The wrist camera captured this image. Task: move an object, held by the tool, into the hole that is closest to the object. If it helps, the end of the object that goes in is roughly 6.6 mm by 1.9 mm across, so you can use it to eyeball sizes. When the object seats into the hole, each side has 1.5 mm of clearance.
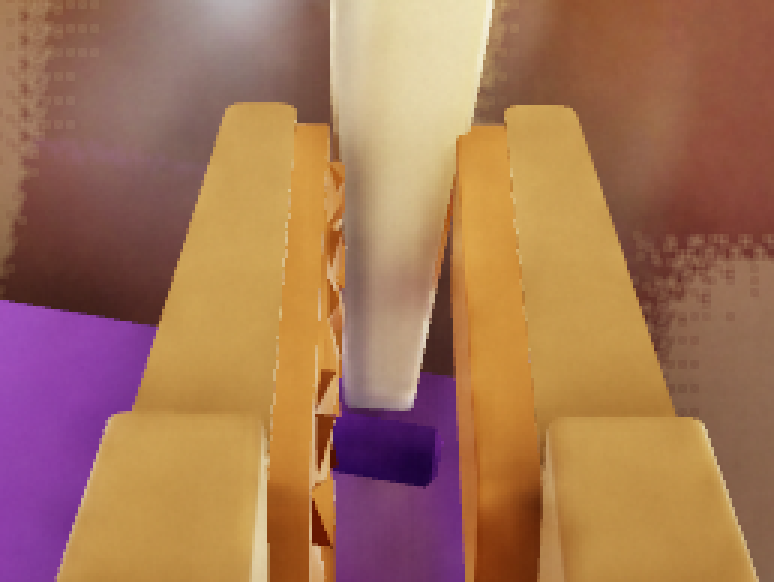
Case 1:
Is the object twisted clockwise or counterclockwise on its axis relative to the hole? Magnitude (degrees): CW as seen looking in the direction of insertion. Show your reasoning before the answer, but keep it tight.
Across its leading end, its midline runs from (342, 399) to (414, 402)
Matched to the hole, that would run from (342, 395) to (414, 406)
So it's rolled about 9° counterclockwise
Answer: counterclockwise, 9 degrees

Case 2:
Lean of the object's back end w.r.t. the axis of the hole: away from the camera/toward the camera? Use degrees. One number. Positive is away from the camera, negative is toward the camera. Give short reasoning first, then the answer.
If it were straight, the object would be seen about 39° from end-on
It's seen about 50° from end-on
Its back end leans 50 - 39 = 11° away from the camera, so its leading end points toward the camera
Answer: 11

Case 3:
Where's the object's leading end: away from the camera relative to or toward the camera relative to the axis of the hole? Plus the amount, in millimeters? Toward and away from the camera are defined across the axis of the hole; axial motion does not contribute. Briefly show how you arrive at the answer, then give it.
Leading end at (378, 401), hole at (367, 446)
Gap along the axis ≈ 2.8 mm
Pushed straight in, it lands at (376, 427)
Its miss has a component of 19.5 px away from the camera
Scale that way ≈ 12.2 px/mm
Offset = 19.5 / 12.2 = 1.6 mm
Answer: away, 1.6 mm

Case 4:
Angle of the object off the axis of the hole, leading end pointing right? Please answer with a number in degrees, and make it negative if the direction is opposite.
0
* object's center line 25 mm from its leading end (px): (404, 73)
